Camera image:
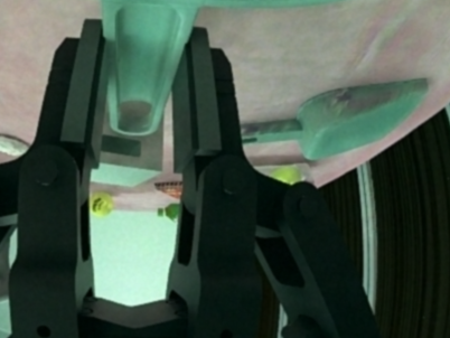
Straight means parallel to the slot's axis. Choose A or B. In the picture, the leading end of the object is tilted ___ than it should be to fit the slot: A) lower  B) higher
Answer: A

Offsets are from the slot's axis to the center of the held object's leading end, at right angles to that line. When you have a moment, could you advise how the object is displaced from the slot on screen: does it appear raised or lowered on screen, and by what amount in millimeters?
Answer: Raised, 3 mm

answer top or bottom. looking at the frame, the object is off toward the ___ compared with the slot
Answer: top

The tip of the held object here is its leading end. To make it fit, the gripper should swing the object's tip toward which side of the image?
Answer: Left
